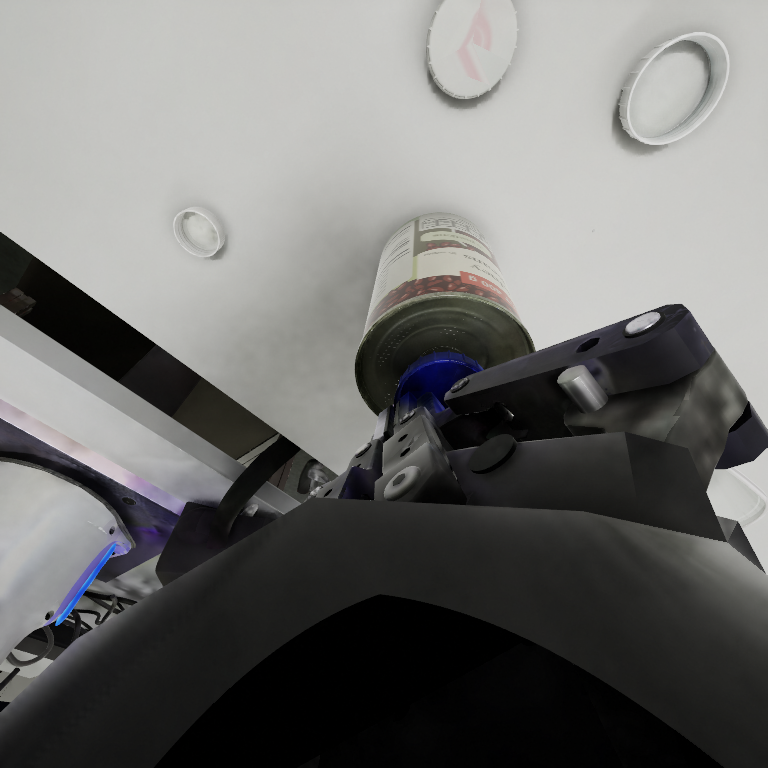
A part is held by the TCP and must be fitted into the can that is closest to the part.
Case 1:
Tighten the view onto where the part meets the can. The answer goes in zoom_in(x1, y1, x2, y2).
zoom_in(290, 150, 640, 500)
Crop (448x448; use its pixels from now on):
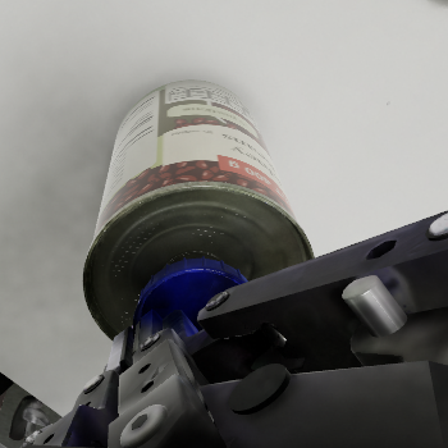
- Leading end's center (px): (197, 313)
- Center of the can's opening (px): (196, 291)
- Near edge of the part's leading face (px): (193, 255)
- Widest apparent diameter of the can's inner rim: 228 px
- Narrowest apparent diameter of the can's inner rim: 178 px
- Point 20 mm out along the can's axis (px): (199, 333)
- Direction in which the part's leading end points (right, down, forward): [0.11, -0.42, 0.90]
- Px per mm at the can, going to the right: 3.1
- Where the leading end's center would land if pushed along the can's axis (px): (196, 300)
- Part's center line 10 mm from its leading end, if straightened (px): (198, 334)
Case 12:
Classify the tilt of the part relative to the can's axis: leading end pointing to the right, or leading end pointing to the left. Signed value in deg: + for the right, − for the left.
0
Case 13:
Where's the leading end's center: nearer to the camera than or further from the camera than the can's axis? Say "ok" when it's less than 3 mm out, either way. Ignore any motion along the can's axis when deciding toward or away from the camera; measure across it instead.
Further
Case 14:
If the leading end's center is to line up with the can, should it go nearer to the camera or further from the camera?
Nearer
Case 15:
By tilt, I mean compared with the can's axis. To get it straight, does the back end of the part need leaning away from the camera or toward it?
Away from the camera
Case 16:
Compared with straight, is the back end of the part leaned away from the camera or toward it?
Toward the camera
